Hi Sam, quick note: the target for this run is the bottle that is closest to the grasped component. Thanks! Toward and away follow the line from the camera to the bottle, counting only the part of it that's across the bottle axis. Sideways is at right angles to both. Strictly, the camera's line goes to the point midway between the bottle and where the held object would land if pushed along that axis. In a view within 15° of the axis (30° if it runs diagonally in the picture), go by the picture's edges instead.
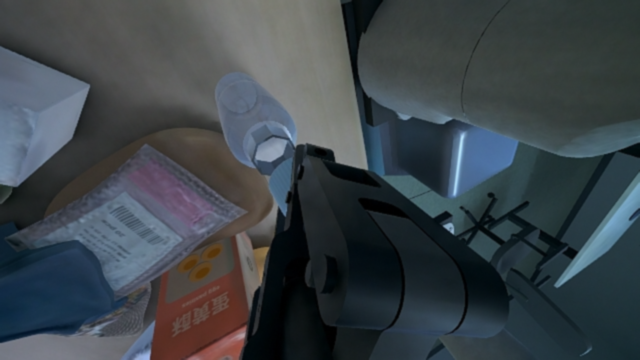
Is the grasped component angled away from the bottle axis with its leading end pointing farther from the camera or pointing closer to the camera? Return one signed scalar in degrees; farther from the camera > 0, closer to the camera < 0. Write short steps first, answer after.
If it were straight, the grasped component would be seen about 35° from end-on
It's seen about 51° from end-on
Its rear end leans 51 - 35 = 16° farther from the camera, so its leading end points closer to the camera
Final answer: -16

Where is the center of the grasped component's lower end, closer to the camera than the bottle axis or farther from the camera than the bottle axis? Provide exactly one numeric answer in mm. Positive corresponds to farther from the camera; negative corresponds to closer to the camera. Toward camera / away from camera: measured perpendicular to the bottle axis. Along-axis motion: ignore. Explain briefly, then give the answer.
Leading end at (294, 176), bottle at (275, 156)
Gap along the axis ≈ 11.2 mm
Pushed straight on, it lands at (289, 168)
Its miss has a component of 16.8 px farther from the camera
Scale that way ≈ 1.39 px/mm
Offset = 16.8 / 1.39 = 12.1 mm
Final answer: 12.1
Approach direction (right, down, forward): [-0.40, -0.50, 0.77]
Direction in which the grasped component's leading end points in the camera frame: [-0.48, -0.67, 0.57]
